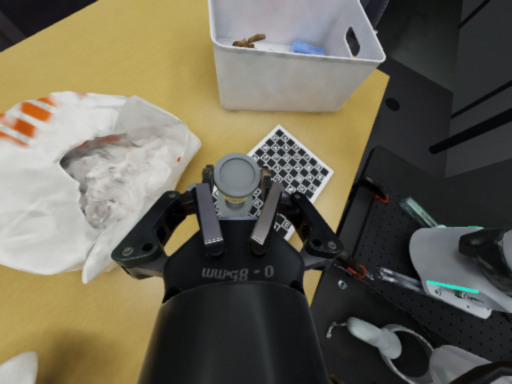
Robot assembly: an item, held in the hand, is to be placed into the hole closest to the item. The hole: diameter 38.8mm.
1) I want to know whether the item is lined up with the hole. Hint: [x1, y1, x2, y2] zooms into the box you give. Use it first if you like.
[190, 150, 290, 250]
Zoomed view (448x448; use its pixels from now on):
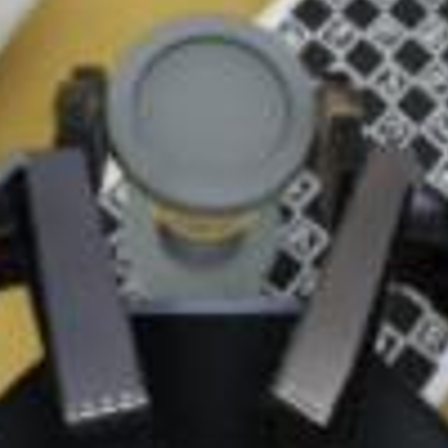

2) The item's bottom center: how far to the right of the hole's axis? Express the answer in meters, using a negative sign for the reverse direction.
-0.0028

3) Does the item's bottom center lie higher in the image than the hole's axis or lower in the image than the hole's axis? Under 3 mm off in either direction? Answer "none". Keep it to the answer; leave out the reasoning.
Lower

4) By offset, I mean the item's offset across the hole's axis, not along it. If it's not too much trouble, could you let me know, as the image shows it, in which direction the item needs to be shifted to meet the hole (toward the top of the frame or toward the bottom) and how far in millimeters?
Toward the top of the frame, 13.0 mm
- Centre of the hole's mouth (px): (202, 225)
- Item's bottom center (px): (206, 181)
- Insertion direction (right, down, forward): [-0.16, 0.30, 0.94]
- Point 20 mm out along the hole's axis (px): (204, 213)
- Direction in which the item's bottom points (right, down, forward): [-0.14, 0.30, 0.94]

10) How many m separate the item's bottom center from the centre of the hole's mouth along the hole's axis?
Hard to tell from nearly end-on: roughly 0.0950 to 0.1290 m. A look from the side would settle it.
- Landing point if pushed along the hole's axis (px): (194, 254)
